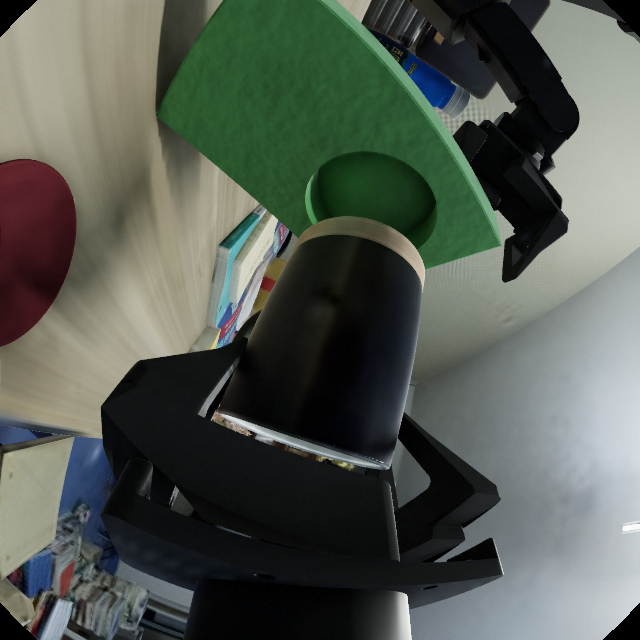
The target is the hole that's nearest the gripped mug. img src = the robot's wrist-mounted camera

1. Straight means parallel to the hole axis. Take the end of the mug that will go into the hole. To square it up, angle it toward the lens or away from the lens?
Away from the lens

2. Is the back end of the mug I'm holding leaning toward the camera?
No.

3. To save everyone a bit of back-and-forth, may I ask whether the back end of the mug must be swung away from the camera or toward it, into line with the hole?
Toward

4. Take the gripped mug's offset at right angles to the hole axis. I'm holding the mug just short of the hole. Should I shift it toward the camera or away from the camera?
I should shift it toward the camera.
